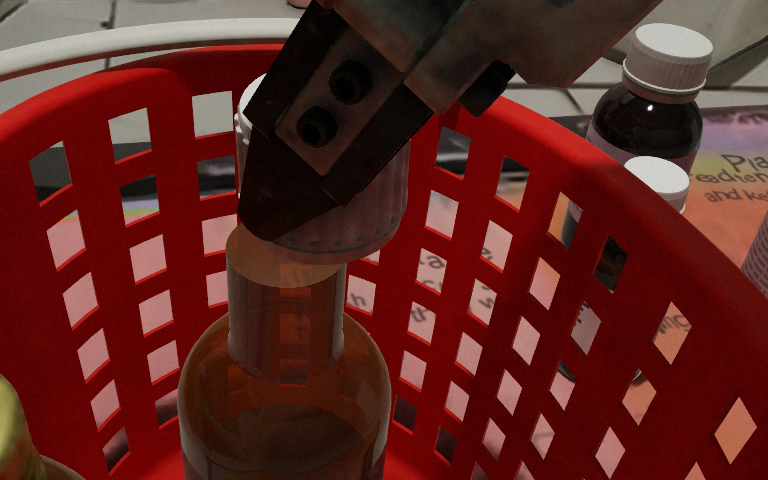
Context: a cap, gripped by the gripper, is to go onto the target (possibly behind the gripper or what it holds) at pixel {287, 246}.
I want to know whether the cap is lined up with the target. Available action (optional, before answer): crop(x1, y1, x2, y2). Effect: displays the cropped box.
crop(150, 100, 470, 420)
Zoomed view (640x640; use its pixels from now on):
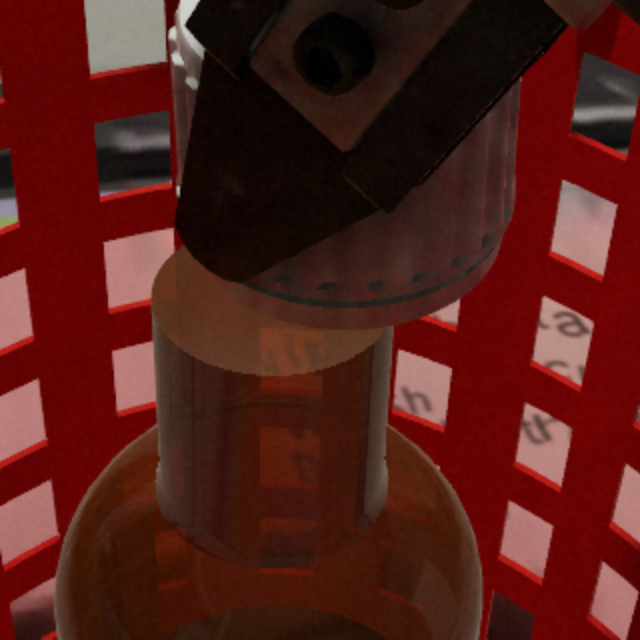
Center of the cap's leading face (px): (347, 225)
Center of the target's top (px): (274, 293)
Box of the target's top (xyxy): [150, 219, 395, 376]
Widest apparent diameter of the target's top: 245 px
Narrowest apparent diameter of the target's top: 156 px
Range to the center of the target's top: 16.8 cm
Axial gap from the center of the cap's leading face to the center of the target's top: 6 mm
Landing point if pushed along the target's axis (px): (345, 269)

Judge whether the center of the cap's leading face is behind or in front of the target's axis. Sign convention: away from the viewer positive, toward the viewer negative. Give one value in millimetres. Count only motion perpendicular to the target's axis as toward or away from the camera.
4

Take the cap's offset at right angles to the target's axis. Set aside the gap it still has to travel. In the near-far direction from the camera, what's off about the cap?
It's too far from the camera.

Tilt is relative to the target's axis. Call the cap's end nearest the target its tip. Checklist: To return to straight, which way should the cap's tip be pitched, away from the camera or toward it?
The tip should be pitched 3° toward the camera.

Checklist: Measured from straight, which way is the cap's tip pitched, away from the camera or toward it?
The tip is pitched 3° away from the camera.

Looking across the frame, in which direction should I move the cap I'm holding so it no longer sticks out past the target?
To the left.

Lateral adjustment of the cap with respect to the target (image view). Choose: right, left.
Left
